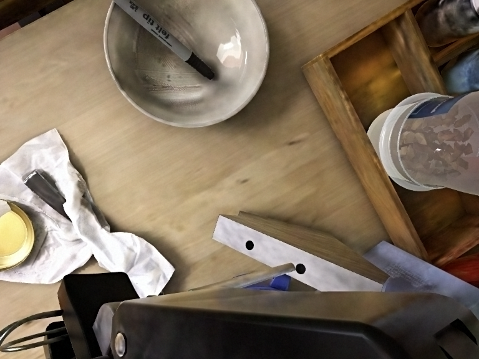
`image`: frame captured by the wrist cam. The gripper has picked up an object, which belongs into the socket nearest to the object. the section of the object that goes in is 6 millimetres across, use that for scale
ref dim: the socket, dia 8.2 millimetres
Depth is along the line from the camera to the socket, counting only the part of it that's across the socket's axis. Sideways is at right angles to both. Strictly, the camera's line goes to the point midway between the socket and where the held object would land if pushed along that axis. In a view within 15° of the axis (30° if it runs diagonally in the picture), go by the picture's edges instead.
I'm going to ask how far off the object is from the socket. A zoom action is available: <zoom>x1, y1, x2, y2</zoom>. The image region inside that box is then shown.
<zoom>260, 210, 360, 310</zoom>
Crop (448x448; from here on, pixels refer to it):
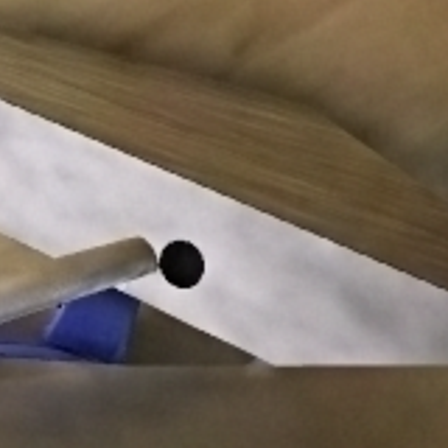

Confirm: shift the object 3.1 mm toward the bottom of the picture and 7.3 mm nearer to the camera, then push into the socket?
No. That move goes the wrong way. Tilt the object's back end 6° nearer to the camera, pivoting on its leading end. Shift the object 3.1 mm toward the bottom of the picture and 7.3 mm further from the camera. Then slide it straight in.
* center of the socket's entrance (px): x=181, y=264
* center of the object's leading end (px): x=153, y=252
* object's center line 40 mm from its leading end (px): x=16, y=292
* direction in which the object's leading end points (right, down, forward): [0.59, 0.09, 0.80]
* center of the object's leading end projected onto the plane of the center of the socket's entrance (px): x=213, y=234
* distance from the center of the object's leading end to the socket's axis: 7.9 mm
